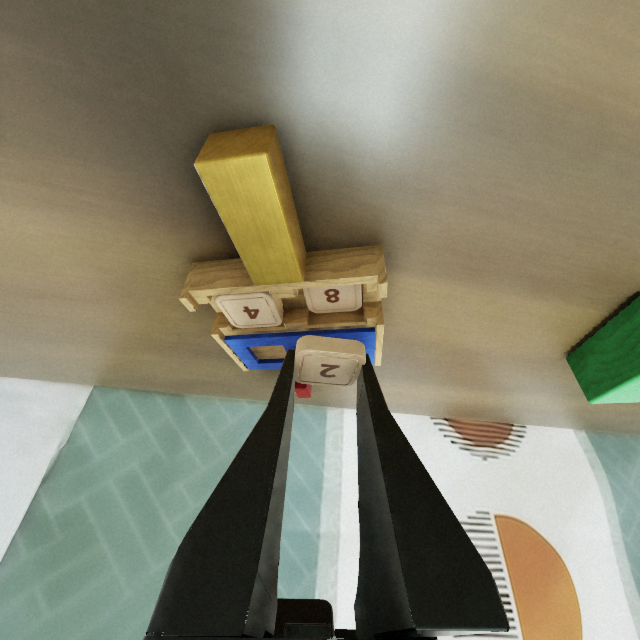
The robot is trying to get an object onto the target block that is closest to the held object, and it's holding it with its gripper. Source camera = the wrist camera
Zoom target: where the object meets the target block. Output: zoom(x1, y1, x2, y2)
zoom(230, 230, 400, 400)
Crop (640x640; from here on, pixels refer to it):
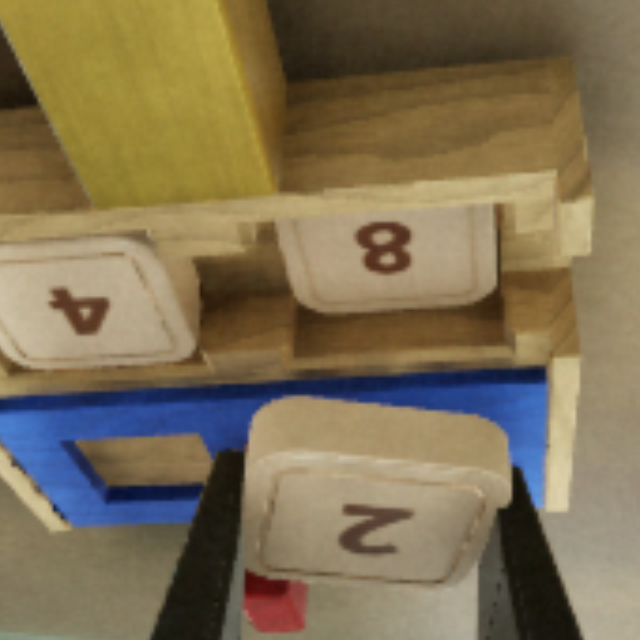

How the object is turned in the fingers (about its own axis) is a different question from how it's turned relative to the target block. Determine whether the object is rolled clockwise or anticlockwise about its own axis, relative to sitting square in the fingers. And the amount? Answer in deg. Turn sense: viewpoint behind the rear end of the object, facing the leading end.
Clockwise, 6°

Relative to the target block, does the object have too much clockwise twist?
Yes.

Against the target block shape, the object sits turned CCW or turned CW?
CW

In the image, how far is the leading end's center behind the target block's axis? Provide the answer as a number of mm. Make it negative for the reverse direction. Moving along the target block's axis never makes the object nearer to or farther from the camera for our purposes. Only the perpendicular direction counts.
+1.6

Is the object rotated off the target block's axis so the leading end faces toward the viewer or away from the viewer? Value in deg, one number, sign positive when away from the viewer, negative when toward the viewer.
+5

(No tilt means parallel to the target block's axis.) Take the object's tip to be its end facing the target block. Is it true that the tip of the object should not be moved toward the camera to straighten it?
No

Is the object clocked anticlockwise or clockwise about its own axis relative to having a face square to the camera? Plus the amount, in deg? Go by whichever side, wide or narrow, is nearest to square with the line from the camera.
Clockwise, 10°

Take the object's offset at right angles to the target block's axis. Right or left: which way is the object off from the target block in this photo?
It's off to the left.

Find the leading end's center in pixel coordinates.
(366, 473)

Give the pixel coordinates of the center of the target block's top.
(387, 249)

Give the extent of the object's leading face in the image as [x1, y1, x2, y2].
[236, 388, 519, 542]

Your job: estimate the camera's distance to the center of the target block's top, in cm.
13.8 cm

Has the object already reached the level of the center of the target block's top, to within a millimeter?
No

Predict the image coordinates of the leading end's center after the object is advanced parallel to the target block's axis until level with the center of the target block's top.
(368, 257)

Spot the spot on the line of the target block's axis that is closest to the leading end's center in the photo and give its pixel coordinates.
(388, 467)
